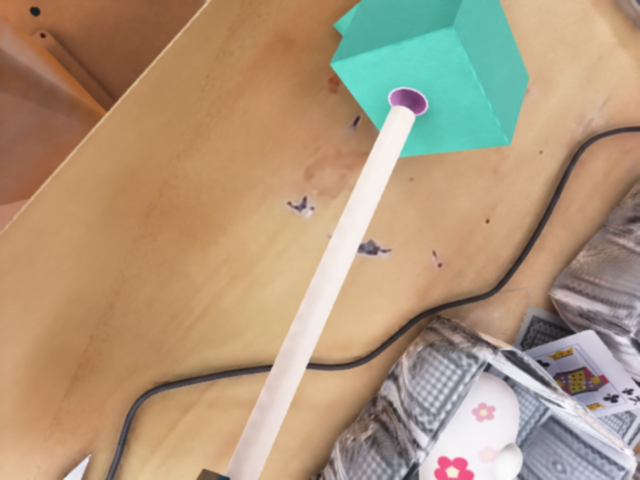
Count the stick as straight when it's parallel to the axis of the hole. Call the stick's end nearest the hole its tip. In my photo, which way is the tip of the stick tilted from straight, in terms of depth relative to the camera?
Toward the camera
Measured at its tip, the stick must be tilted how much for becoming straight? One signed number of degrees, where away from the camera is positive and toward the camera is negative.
+6°
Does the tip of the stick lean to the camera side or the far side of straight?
It leans to the camera side, by 6°.
